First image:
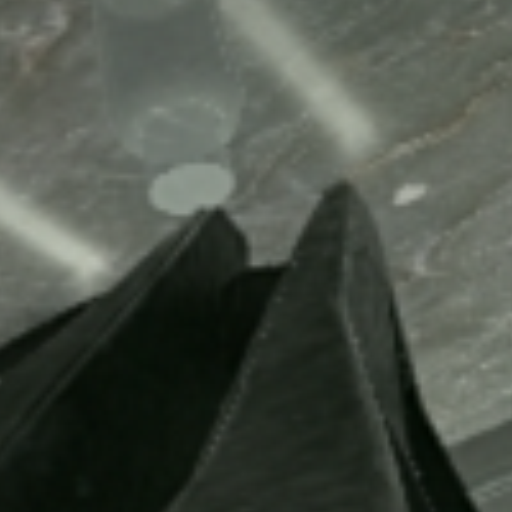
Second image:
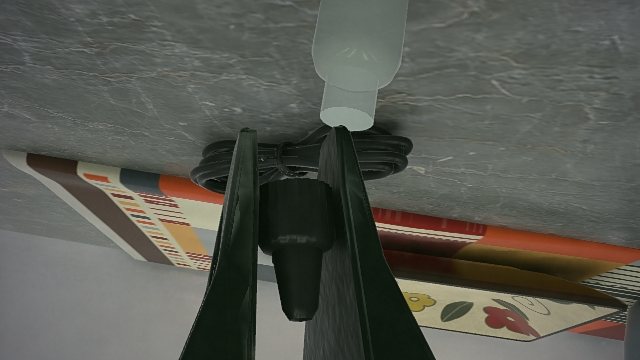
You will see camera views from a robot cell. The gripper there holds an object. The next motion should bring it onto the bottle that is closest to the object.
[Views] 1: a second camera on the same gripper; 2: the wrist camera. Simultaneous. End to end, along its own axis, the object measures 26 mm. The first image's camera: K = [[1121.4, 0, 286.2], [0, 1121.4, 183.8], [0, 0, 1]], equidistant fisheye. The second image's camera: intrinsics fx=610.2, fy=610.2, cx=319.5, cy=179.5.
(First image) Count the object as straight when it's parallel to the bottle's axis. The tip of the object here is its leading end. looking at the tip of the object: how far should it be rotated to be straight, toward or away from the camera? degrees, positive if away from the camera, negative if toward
+7.4°
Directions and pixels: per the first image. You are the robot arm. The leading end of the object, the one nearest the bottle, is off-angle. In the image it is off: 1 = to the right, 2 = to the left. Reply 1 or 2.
1
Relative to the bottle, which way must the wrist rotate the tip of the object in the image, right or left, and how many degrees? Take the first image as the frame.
Left, 9.8 degrees
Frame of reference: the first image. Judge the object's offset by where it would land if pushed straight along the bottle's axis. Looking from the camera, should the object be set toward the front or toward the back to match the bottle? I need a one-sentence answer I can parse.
It should be set toward the back.
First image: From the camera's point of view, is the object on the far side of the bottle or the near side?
The near side
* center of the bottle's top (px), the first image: (191, 189)
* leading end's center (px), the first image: (281, 286)
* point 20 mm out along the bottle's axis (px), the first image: (216, 313)
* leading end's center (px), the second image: (294, 191)
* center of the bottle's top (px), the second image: (346, 119)
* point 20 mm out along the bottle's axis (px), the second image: (333, 207)
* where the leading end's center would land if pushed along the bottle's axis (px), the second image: (308, 107)
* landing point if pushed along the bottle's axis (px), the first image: (253, 170)
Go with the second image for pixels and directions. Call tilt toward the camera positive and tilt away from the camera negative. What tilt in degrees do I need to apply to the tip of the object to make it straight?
+2.2°
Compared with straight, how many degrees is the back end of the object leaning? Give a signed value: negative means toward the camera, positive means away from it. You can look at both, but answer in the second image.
-2.2°
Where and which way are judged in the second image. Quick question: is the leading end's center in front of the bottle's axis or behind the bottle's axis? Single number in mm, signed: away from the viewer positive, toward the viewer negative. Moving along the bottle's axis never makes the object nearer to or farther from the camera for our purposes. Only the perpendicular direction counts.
-2.9
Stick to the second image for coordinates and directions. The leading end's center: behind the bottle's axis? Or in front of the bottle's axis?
in front
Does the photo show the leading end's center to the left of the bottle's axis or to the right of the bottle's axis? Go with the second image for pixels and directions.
left
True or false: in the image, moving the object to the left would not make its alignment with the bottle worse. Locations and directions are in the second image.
False
